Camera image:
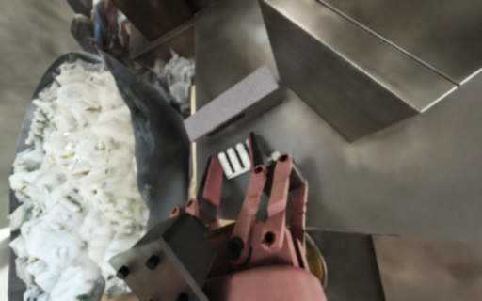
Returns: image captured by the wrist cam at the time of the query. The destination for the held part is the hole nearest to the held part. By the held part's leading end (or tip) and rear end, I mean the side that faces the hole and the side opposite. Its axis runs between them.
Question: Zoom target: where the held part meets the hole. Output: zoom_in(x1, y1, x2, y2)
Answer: zoom_in(190, 100, 290, 200)
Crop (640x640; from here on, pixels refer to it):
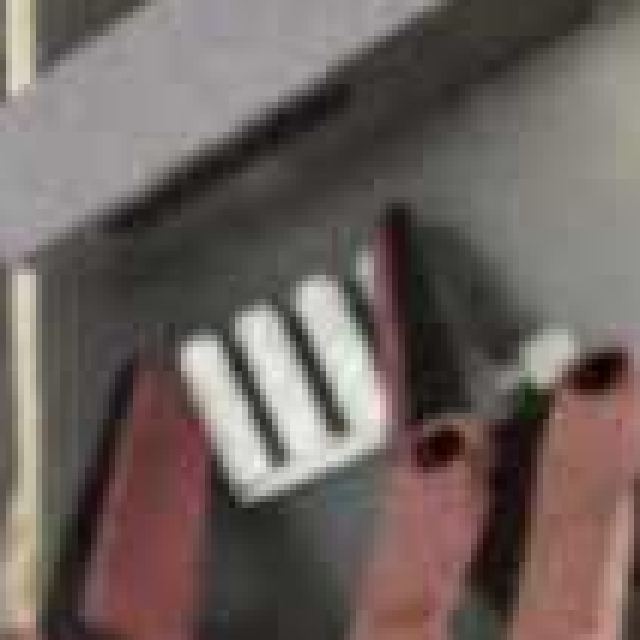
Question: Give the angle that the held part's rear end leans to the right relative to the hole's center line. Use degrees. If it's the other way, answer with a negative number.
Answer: 0
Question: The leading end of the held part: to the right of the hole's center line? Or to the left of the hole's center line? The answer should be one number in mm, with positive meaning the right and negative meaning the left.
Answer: 0.1
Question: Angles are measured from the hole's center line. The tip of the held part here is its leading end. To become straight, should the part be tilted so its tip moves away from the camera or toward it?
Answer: It should be tilted so its tip moves away from the camera.
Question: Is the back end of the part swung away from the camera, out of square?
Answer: Yes
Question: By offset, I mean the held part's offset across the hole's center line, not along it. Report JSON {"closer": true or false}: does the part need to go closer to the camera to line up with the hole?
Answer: {"closer": true}
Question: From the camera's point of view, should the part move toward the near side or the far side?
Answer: Toward the near side.
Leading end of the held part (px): (282, 299)
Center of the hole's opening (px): (224, 165)
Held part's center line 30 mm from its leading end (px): (347, 449)
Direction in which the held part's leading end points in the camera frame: [-0.40, -0.91, 0.15]
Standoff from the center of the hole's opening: 20.0 mm
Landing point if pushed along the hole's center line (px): (241, 204)
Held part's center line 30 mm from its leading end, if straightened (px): (346, 449)
